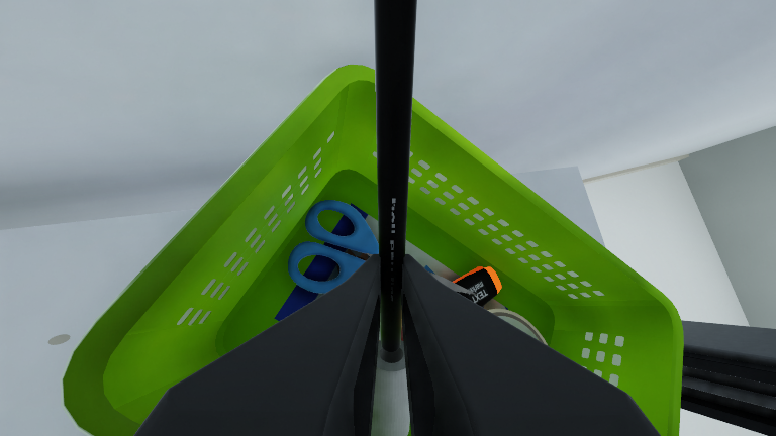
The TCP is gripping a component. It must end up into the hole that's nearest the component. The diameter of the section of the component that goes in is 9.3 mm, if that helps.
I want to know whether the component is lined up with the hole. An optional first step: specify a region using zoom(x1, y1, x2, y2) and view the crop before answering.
zoom(310, 260, 450, 400)
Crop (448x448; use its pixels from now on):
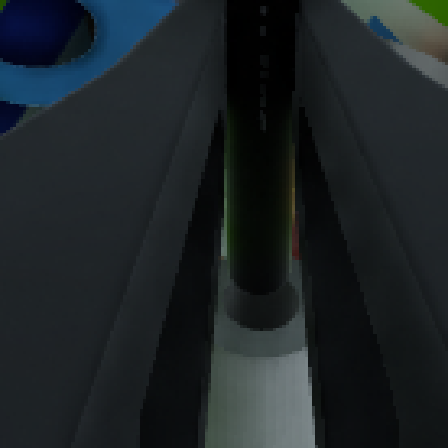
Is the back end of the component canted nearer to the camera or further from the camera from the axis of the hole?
Nearer
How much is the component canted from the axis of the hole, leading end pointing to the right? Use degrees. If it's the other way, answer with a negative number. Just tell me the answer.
1
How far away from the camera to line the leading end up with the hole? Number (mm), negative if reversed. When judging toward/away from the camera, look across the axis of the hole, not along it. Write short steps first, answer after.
Leading end at (259, 267), hole at (261, 300)
Gap along the axis ≈ 3.9 mm
Pushed straight in, it lands at (258, 289)
Its miss has a component of 10.3 px further from the camera
Scale that way ≈ 5.14 px/mm
Offset = 10.3 / 5.14 = 2.0 mm
=> -2.0
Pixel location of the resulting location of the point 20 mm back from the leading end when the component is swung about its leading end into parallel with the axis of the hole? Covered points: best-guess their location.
(263, 146)
